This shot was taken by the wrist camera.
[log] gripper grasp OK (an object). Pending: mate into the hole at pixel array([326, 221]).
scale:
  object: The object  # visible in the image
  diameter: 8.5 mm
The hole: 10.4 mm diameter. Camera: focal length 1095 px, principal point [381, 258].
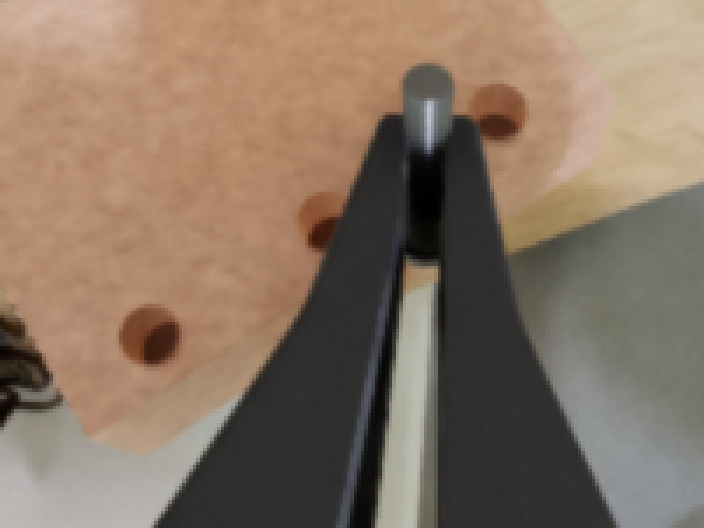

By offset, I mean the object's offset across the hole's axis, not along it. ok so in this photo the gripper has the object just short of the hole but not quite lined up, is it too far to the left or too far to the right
too far to the right
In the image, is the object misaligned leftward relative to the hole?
No
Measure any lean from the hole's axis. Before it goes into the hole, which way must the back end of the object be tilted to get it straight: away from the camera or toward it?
The back end must be tilted 10° toward the camera.
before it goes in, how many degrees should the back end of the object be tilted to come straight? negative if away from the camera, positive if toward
+10°
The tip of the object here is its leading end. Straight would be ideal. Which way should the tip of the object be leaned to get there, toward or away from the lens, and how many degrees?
Away from the lens, 10°
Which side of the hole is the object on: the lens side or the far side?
the lens side
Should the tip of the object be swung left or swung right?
It should be swung right.
